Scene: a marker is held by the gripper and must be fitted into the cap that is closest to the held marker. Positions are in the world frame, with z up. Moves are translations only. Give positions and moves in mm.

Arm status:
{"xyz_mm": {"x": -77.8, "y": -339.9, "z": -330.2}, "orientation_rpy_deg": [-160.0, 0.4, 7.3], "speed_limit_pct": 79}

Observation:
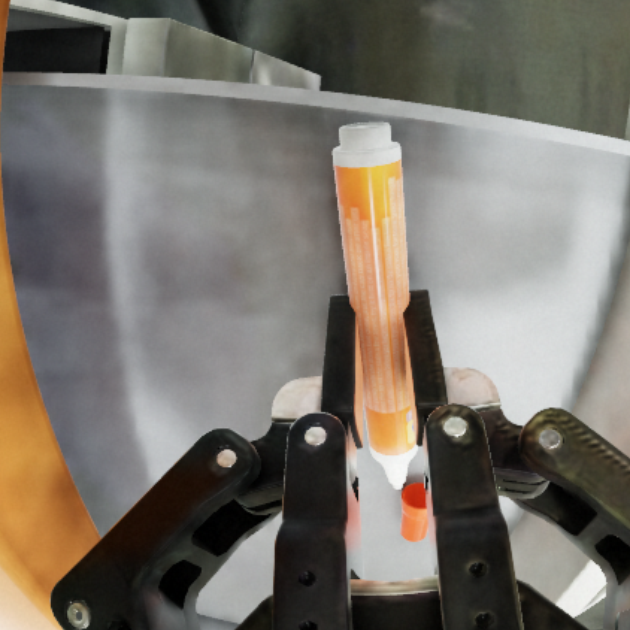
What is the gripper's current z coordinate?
-330.2
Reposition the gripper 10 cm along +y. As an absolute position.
{"x": -77.8, "y": -239.9, "z": -330.2}
